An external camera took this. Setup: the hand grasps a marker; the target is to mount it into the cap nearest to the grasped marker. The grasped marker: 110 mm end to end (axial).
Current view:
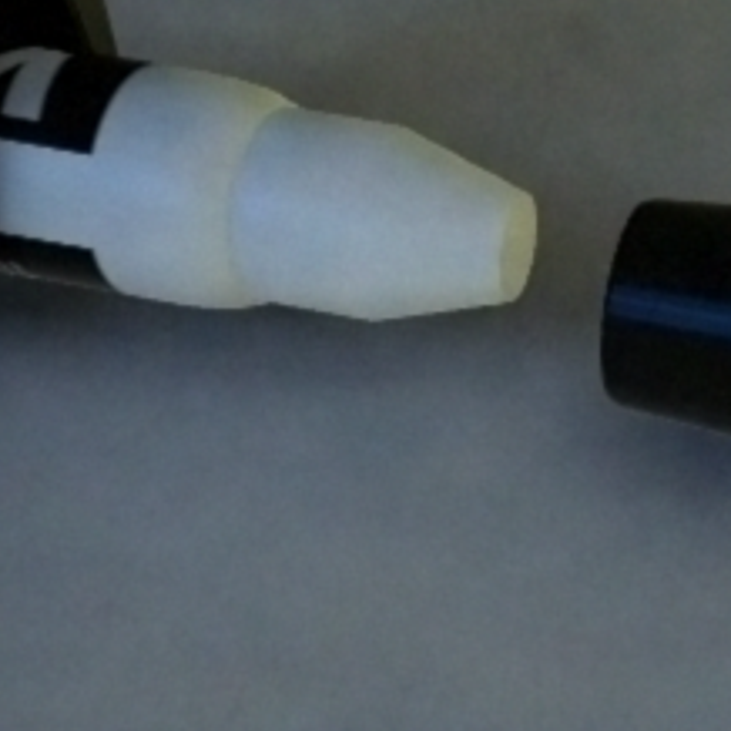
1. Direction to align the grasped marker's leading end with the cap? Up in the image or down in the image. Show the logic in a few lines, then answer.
Leading end at [518, 247], cap at [636, 303]
Gap along the axis ≈ 9.4 mm
Pushed straight in, it lands at [642, 268]
Its miss has a component of 34.9 px up in the image
Scale that way ≈ 13.85 px/mm
Offset = 34.9 / 13.85 = 2.5 mm
Final answer: Down

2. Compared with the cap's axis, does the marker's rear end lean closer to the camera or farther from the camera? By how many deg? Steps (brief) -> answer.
Leading end at [518, 247]
30 mm back along its center line: [131, 177]
If it were straight, that would be at [133, 182]
The difference has a component of 2.9 px closer to the camera
At about 6.98 px/mm, that's 2.9 / 6.98 = 0.4 mm
Its rear end leans asin(0.4 / 30) = 1° that way, so its leading end points farther from the camera
Final answer: 1° closer

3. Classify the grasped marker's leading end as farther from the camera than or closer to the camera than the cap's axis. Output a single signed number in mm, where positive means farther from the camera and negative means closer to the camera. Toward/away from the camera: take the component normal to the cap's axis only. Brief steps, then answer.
Leading end at [518, 247], cap at [636, 303]
Gap along the axis ≈ 9.4 mm
Pushed straight in, it lands at [642, 268]
Its miss has a component of 0.8 px farther from the camera
Scale that way ≈ 3.54 px/mm
Offset = 0.8 / 3.54 = 0.2 mm
Final answer: +0.2
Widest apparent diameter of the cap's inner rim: 201 px
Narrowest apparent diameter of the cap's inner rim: 52 px
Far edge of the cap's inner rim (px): [660, 306]
